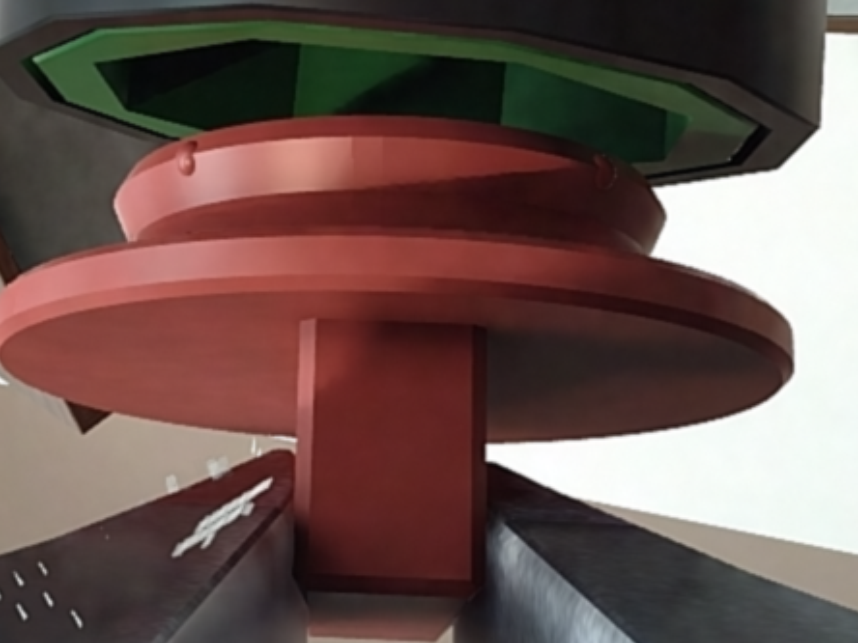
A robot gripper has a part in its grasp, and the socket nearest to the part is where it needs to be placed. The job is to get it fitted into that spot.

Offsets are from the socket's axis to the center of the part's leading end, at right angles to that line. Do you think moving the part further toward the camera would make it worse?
No
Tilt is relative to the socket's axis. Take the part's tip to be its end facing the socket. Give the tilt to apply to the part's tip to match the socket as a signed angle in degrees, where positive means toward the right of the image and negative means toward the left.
+4°
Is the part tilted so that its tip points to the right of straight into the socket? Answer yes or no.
no
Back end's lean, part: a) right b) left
a
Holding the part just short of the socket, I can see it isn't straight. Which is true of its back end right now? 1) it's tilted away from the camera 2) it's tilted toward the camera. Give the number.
2
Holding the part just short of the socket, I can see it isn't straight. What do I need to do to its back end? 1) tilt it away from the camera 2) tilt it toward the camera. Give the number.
1
